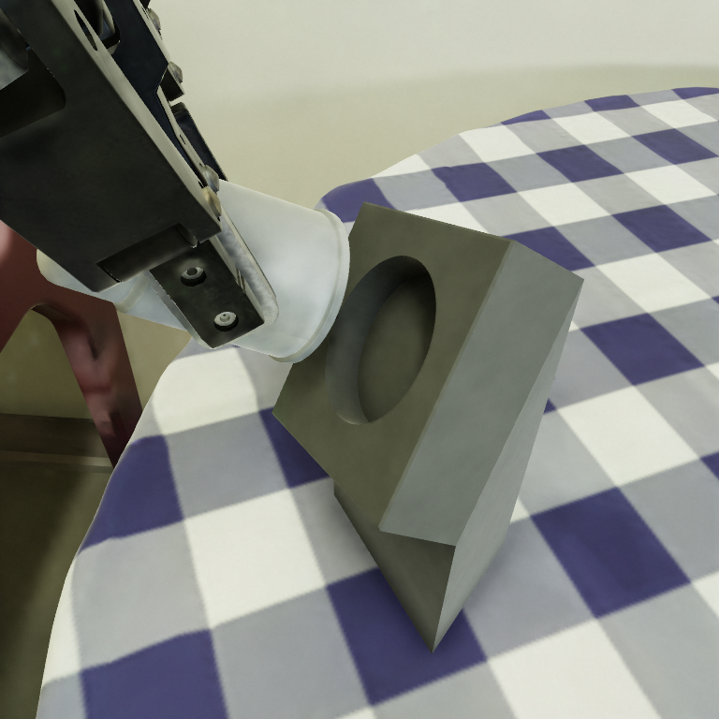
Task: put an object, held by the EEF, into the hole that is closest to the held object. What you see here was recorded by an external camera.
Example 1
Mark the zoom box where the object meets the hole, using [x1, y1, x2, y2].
[170, 50, 570, 450]
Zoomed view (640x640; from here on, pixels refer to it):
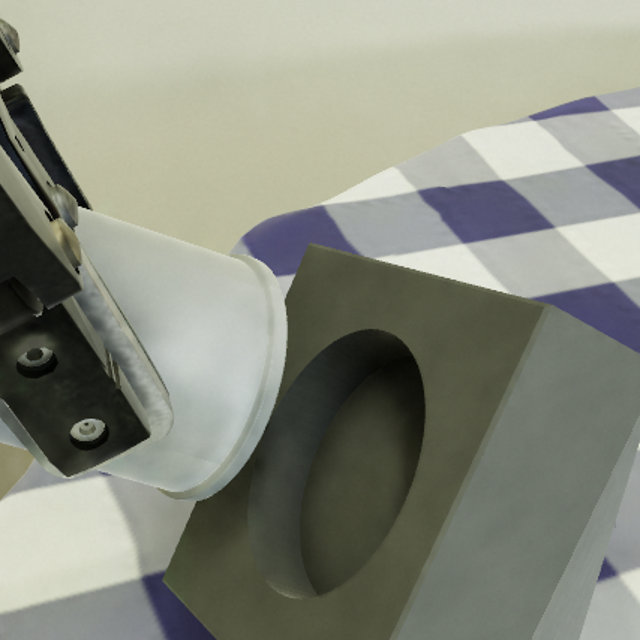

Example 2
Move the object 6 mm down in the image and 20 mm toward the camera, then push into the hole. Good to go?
Not yet. Swing the object's rear end 4 deg up in the image and 3 deg away from the camera, pivoting on its leading end. Then make that move, and push it straight in.

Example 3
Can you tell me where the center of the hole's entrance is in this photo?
(328, 461)

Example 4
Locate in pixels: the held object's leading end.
(213, 379)

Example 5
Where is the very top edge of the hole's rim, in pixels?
(381, 329)

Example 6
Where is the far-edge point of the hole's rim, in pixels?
(264, 434)

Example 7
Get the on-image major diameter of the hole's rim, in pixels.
283 px

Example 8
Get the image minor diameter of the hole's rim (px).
155 px

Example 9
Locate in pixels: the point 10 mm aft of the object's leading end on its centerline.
(165, 364)

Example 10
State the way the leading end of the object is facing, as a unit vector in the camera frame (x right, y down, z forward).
[0.80, 0.20, 0.57]

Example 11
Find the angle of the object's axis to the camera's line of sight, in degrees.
61 deg

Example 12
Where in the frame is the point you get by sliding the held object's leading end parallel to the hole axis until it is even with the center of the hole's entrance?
(285, 408)

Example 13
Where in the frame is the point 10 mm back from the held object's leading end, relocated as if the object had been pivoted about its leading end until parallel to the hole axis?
(165, 359)
